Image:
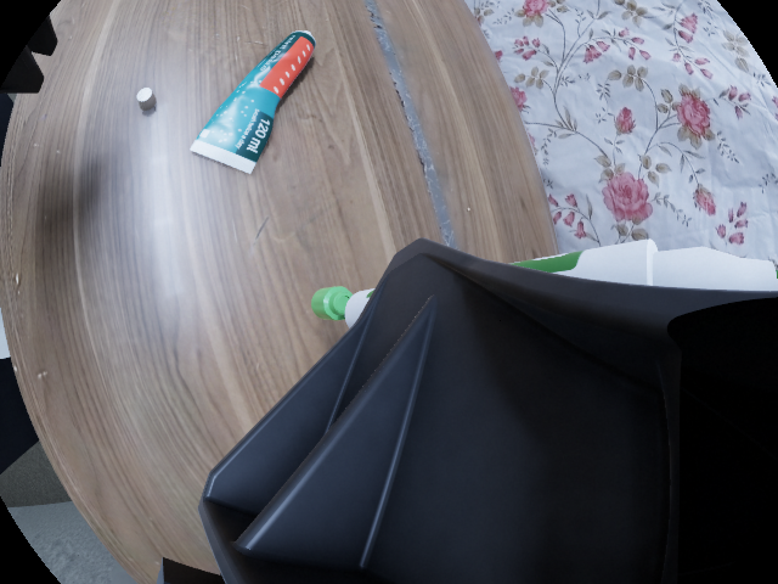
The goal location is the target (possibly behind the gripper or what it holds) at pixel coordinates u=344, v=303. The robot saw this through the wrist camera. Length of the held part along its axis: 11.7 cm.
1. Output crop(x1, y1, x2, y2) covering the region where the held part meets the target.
crop(280, 270, 410, 400)
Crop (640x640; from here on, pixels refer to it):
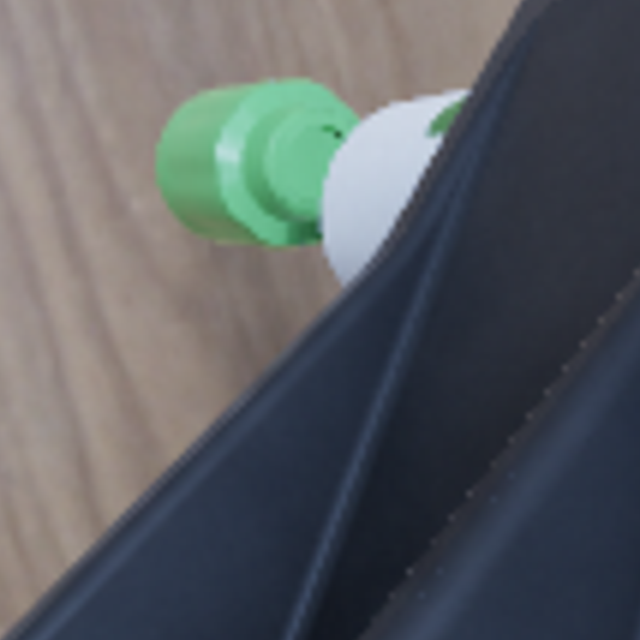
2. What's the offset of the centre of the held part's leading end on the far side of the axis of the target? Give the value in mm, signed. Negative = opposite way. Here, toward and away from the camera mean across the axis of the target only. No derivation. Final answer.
-3.8
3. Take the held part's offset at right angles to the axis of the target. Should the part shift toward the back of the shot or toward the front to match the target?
Toward the back
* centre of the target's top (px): (319, 162)
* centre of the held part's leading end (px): (423, 215)
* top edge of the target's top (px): (319, 106)
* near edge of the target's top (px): (266, 162)
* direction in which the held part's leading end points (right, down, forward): [-0.51, 0.07, 0.85]
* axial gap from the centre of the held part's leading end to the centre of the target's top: 30.6 mm
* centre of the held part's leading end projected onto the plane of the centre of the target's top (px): (282, 209)
